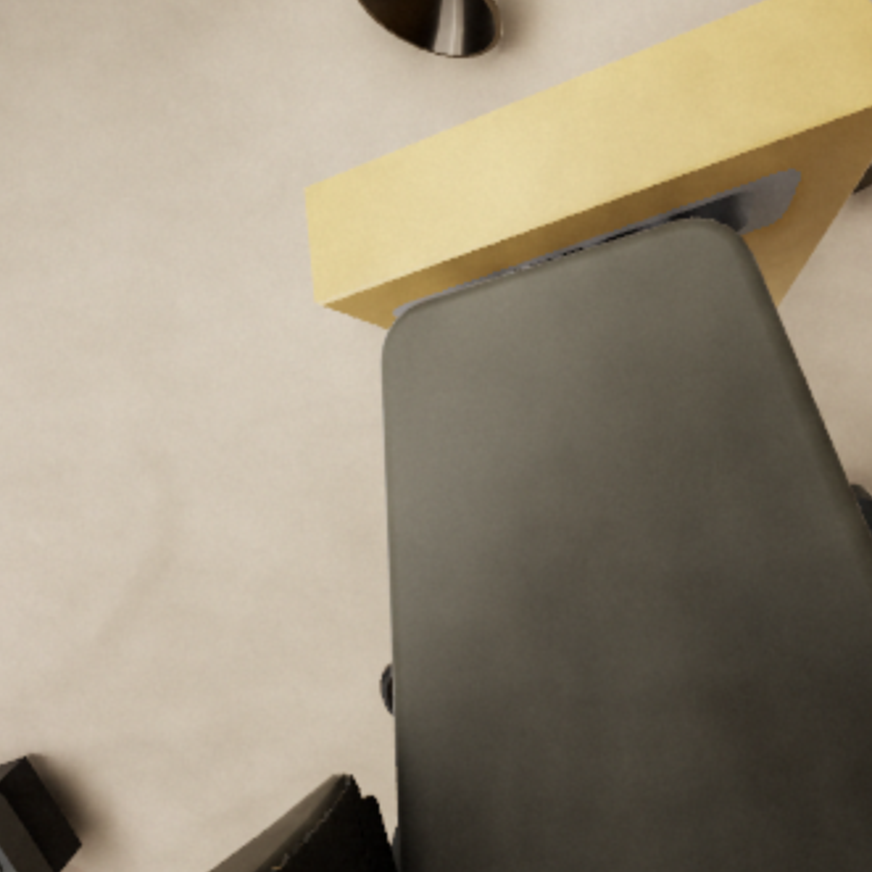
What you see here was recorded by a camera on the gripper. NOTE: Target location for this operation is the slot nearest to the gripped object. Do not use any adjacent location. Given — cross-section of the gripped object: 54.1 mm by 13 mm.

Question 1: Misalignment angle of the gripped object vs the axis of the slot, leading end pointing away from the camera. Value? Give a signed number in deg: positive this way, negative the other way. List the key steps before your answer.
If it were straight, the gripped object would be seen about 69° from end-on
It's seen about 64° from end-on
Its rear end leans 69 - 64 = 5° nearer to the camera, so its leading end points further from the camera
Final answer: 5

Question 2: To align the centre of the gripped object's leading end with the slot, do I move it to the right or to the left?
right

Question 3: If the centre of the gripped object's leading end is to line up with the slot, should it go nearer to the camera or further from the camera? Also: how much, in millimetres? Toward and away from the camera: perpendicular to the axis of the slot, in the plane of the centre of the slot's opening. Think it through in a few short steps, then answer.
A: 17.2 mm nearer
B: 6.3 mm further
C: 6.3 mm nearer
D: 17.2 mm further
Leading end at [551, 273], slot at [592, 264]
Gap along the axis ≈ 6.2 mm
Pushed straight in, it lands at [541, 237]
Its miss has a component of 39.5 px nearer to the camera
Scale that way ≈ 2.29 px/mm
Offset = 39.5 / 2.29 = 17.2 mm
Final answer: D

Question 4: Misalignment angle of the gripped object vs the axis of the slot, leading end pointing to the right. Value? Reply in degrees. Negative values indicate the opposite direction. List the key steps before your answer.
Leading end at [551, 273]
50 mm back along its center line: [638, 680]
If it were straight, that would be at [660, 661]
The difference has a component of 24.0 px to the left
At about 8.94 px/mm, that's 24.0 / 8.94 = 2.7 mm
Its rear end leans asin(2.7 / 50) = 3° that way, so its leading end points to the right
Final answer: 3
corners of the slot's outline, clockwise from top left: [425, 302], [758, 185], [746, 229], [467, 323]
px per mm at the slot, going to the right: 5.4
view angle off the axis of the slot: 69 degrees
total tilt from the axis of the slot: 6 degrees
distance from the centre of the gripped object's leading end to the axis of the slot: 18.6 mm
